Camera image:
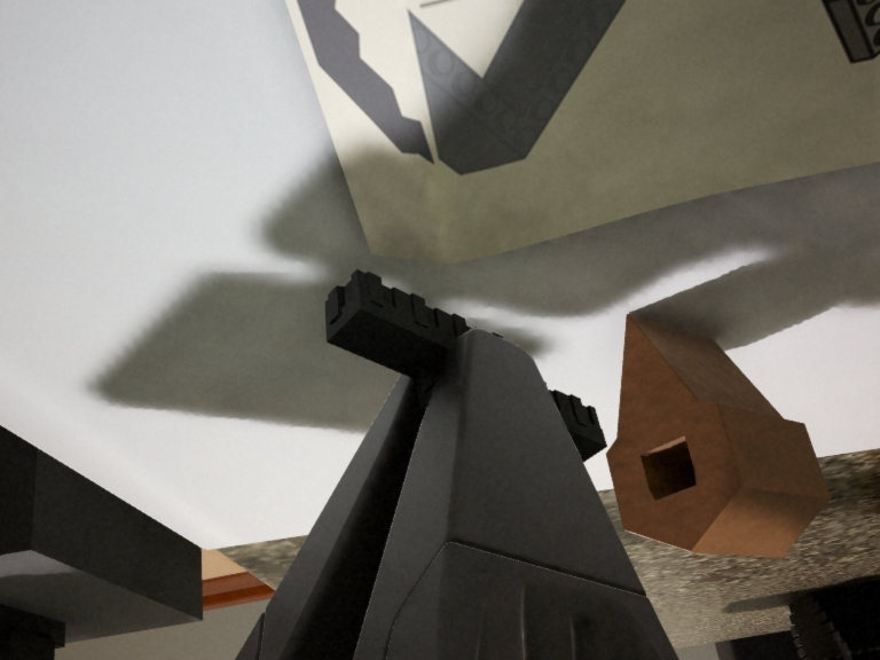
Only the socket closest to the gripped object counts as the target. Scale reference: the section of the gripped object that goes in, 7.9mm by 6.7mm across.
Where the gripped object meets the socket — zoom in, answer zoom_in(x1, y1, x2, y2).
zoom_in(530, 370, 770, 610)
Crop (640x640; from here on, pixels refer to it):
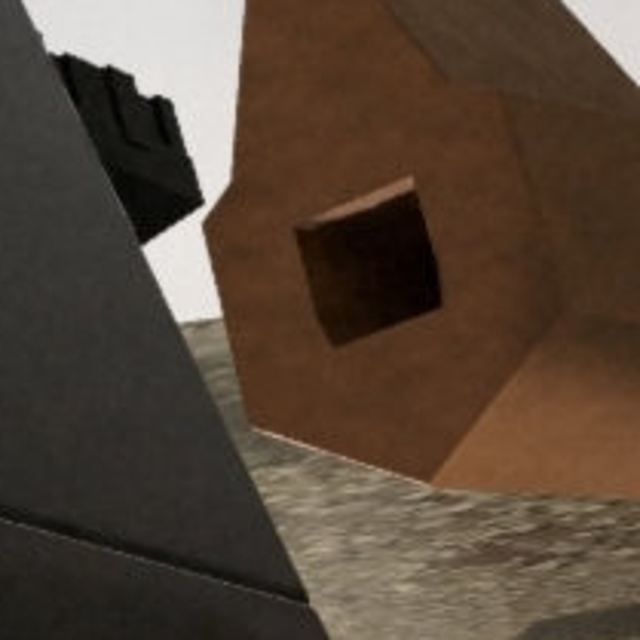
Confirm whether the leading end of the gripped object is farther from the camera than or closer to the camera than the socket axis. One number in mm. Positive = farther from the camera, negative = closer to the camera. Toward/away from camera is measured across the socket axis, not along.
-0.6
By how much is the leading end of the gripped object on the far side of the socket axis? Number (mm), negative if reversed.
-0.6
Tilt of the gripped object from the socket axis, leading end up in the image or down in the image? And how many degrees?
11 degrees down
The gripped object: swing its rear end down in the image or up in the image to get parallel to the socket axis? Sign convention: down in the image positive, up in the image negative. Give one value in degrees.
11
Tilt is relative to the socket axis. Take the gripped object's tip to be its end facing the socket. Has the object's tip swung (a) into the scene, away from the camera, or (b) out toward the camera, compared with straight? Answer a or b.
b
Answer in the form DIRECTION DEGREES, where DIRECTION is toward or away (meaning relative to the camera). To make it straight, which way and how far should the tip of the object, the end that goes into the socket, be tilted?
away 4
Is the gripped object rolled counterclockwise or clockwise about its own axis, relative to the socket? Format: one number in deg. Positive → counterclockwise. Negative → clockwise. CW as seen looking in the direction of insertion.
11
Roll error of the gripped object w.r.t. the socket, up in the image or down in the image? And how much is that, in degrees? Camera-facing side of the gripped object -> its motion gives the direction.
11 degrees up
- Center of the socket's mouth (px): (368,264)
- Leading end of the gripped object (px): (147,186)
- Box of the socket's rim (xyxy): [293, 175, 448, 351]
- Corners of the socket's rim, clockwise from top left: (293,226), (412,175), (448,305), (325,351)
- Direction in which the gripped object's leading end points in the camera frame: [0.77, 0.36, 0.53]
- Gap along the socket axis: 20.9 mm
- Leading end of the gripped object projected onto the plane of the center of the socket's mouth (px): (382,223)
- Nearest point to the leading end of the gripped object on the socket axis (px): (132,231)
